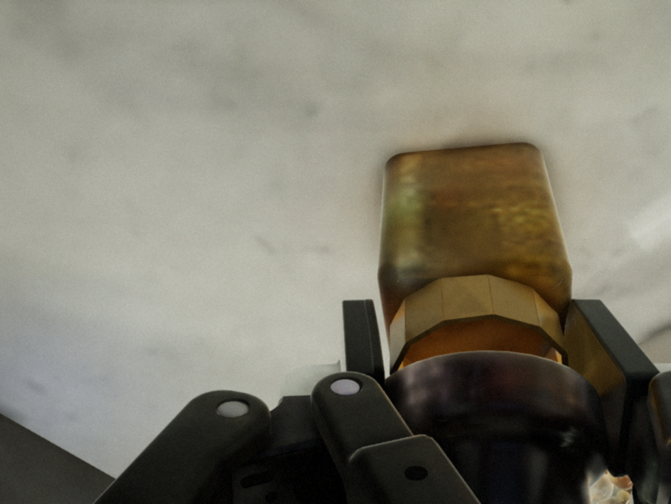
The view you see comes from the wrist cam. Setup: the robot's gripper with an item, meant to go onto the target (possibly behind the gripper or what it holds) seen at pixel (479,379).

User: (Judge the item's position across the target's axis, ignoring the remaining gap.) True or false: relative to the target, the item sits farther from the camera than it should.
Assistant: False
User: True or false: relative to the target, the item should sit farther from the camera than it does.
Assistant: True
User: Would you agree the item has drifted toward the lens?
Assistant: Yes
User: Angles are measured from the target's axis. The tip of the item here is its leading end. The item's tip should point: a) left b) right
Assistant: a
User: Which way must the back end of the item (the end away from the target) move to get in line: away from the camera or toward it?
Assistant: Toward it
